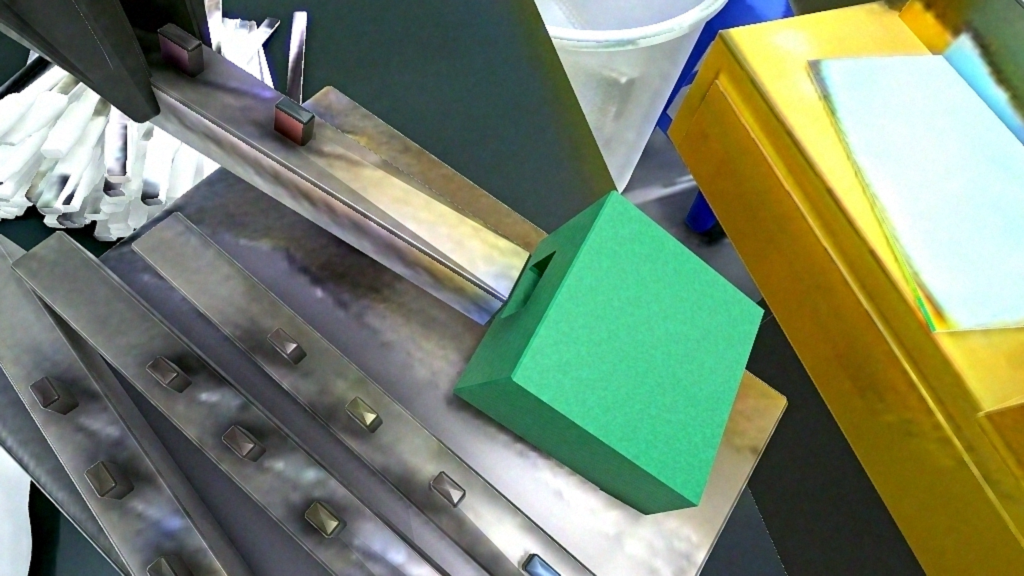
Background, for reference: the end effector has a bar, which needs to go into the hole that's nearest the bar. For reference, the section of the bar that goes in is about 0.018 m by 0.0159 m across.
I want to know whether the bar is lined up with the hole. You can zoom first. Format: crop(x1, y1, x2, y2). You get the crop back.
crop(300, 100, 640, 440)
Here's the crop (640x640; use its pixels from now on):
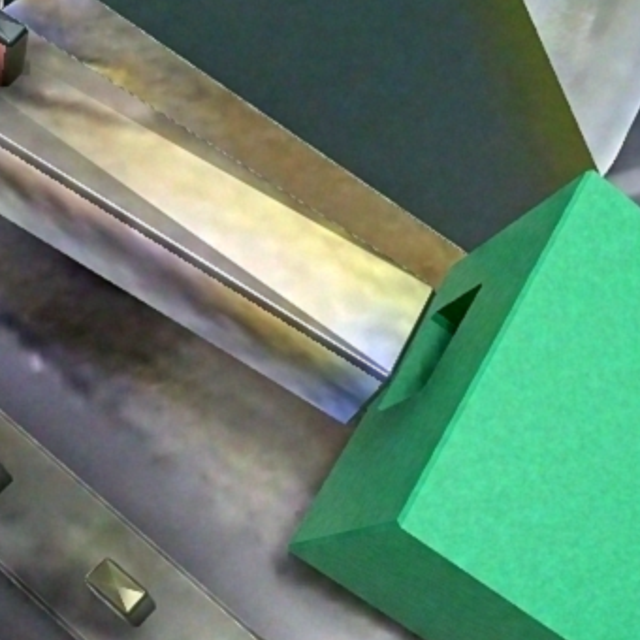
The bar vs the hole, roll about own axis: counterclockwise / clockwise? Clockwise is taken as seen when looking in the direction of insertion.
counterclockwise
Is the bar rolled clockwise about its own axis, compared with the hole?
no
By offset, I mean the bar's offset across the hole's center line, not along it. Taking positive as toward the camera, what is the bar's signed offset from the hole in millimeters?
+3.2 mm
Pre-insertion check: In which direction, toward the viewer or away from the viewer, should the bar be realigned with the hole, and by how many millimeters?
Away from the viewer, 3.2 mm
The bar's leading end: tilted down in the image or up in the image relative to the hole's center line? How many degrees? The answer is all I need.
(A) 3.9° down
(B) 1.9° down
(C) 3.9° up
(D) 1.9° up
C
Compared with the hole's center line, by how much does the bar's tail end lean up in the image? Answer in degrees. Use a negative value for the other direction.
-3.9
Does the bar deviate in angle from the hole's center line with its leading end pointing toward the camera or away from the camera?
toward
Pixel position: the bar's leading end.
(394, 358)
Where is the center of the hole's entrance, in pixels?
(428, 348)
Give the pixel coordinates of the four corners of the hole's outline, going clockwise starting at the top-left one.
(433, 313), (484, 280), (422, 390), (374, 413)
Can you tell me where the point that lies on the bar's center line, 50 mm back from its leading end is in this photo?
(76, 160)
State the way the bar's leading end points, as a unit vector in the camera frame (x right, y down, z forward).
[0.84, 0.53, 0.12]
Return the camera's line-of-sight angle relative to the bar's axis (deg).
83.1°
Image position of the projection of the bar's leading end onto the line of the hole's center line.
(407, 333)
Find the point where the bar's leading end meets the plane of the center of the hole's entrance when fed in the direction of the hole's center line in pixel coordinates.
(416, 374)
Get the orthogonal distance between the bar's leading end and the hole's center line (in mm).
5.0 mm
